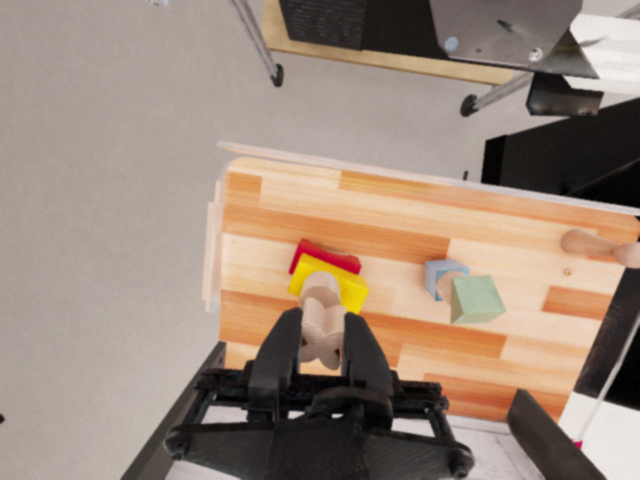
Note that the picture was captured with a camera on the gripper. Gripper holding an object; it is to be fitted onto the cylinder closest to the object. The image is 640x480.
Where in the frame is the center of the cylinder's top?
(319, 304)

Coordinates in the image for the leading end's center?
(322, 319)

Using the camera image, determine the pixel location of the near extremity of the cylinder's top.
(321, 285)

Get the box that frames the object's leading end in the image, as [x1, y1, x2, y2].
[297, 296, 347, 341]

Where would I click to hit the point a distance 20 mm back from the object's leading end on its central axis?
(321, 341)

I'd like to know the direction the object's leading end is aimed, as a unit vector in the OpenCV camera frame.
[0.03, -0.29, 0.96]

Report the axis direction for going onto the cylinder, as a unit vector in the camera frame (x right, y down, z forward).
[0.04, -0.21, 0.98]

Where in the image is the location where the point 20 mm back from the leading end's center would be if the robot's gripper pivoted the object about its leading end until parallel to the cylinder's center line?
(321, 338)

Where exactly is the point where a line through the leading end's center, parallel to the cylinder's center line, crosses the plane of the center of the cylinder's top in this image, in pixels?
(322, 304)

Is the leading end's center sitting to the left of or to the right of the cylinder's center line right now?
right

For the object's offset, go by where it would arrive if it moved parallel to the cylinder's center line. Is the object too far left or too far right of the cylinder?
right

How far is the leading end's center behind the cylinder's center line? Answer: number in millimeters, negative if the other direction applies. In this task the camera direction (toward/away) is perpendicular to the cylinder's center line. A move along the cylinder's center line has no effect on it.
-0.4

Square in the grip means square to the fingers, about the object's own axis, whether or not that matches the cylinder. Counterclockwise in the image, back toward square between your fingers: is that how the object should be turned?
Yes

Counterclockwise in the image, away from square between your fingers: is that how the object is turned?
No

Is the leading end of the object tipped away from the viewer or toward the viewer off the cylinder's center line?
toward

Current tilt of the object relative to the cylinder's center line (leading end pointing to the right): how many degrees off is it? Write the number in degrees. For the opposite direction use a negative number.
0

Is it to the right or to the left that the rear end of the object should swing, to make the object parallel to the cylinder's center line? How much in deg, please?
0 degrees

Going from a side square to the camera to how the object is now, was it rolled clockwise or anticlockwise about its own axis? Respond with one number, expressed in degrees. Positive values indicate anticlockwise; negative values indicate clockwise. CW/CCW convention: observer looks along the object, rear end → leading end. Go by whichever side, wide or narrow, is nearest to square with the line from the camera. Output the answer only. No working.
-11

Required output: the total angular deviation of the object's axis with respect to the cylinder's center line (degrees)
5 degrees
